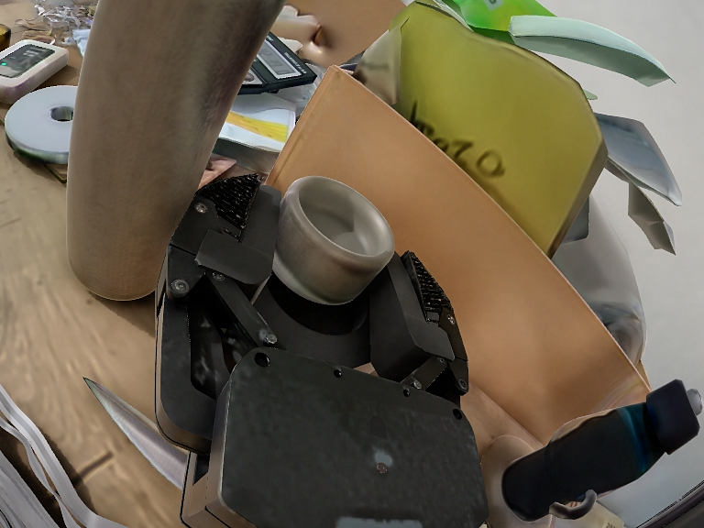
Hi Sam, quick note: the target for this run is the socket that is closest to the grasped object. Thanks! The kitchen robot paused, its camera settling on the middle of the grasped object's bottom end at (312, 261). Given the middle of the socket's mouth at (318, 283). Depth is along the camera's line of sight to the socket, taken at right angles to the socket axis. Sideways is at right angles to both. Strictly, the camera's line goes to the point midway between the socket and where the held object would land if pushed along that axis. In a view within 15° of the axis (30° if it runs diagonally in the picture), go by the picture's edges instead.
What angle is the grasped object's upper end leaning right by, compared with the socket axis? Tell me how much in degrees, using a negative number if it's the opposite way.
-0.5

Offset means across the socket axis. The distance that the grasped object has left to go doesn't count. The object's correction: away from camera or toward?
Toward the camera.

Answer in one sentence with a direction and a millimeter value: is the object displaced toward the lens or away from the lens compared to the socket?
It is displaced 10.5 mm away from the lens.
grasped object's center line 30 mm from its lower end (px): (340, 223)
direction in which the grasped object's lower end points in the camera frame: [-0.52, 0.63, 0.57]
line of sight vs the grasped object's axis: 51.4°
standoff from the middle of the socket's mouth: 0.8 mm
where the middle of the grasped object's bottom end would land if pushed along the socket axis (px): (312, 262)
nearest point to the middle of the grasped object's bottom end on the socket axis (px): (319, 282)
